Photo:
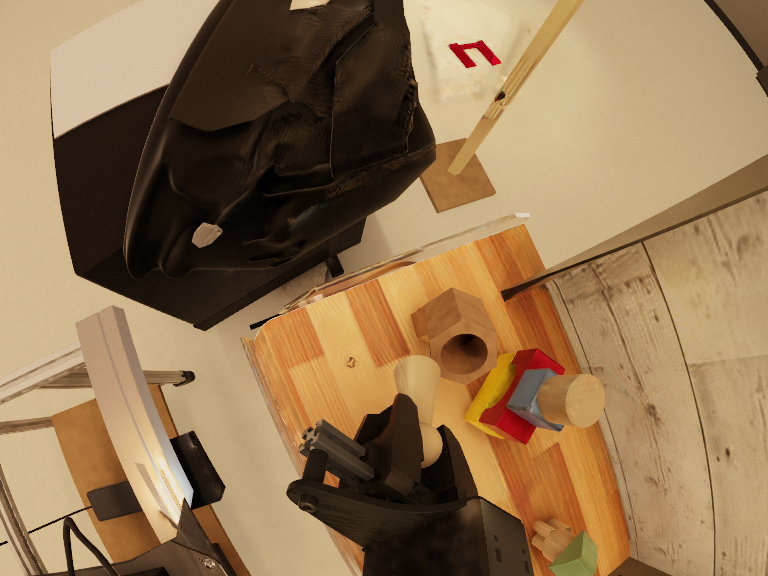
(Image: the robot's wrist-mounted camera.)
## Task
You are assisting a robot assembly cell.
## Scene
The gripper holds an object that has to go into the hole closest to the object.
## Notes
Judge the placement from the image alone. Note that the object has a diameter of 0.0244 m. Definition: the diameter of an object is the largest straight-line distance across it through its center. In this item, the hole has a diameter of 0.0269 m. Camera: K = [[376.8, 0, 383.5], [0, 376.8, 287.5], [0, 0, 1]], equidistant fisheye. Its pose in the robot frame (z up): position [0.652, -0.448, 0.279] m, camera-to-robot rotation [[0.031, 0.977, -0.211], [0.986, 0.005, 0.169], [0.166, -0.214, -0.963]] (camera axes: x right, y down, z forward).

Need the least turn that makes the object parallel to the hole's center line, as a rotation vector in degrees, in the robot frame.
[0, -5, -1]

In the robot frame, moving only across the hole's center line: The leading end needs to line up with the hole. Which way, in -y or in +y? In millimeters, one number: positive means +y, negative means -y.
25.8

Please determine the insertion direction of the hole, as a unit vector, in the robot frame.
[-0.55, 0.21, -0.81]

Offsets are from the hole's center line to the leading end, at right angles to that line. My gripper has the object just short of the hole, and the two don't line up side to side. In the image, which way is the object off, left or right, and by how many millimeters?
Left, 26.6 mm

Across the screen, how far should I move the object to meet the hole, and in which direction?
26.6 mm to the right

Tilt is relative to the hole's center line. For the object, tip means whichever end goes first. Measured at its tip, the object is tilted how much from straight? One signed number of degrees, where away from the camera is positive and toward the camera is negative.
-4.6°

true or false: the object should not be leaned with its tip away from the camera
false
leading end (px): (417, 373)
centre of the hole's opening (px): (464, 354)
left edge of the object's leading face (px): (394, 376)
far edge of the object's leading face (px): (420, 390)
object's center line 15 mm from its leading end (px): (417, 392)
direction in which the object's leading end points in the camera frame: [0.06, -0.43, 0.90]
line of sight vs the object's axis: 38.8°
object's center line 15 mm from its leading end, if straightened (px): (417, 390)
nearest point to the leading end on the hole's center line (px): (468, 370)
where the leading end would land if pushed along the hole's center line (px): (416, 357)
